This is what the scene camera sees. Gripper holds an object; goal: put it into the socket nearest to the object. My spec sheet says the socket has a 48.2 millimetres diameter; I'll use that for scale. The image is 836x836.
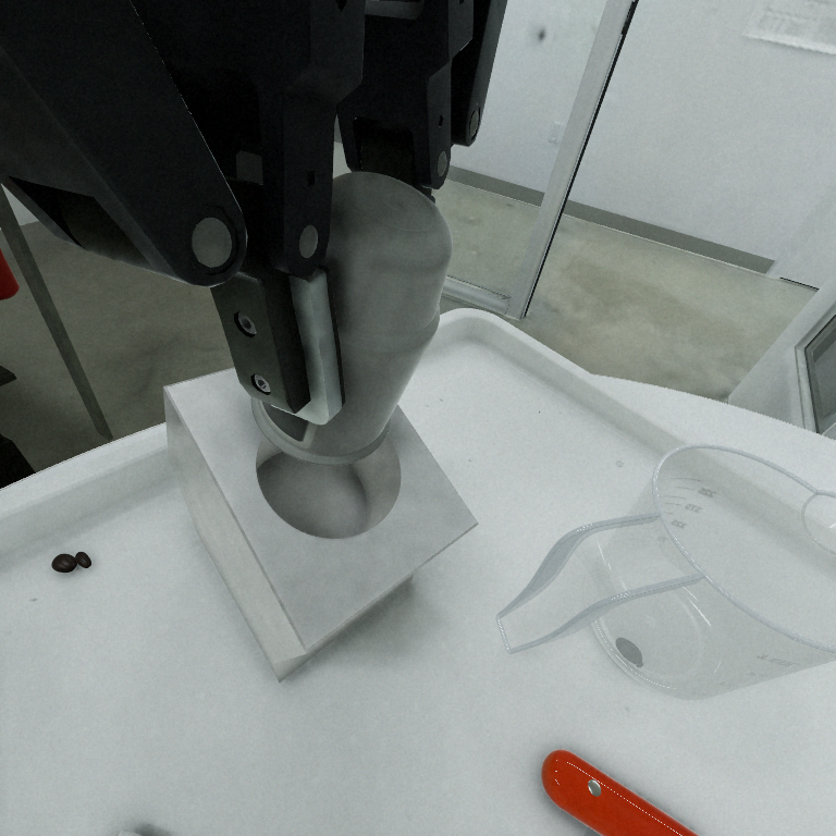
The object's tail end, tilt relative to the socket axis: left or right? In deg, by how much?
left, 4°

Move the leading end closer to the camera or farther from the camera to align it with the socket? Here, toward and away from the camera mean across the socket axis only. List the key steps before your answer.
Leading end at (323, 407), socket at (333, 465)
Gap along the axis ≈ 9.3 mm
Pushed straight in, it lands at (317, 421)
Its miss has a component of 31.6 px farther from the camera
Scale that way ≈ 2.61 px/mm
Offset = 31.6 / 2.61 = 12.1 mm
Answer: closer

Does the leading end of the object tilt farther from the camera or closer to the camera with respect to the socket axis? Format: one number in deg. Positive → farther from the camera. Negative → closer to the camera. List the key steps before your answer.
If it were straight, the object would be seen about 34° from end-on
It's seen about 37° from end-on
Its tail end leans 37 - 34 = 3° farther from the camera, so its leading end points closer to the camera
Answer: -3
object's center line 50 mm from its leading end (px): (365, 288)
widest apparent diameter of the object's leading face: 138 px
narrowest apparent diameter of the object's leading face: 109 px
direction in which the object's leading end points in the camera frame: [-0.36, 0.55, 0.76]
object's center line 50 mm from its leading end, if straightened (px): (375, 301)
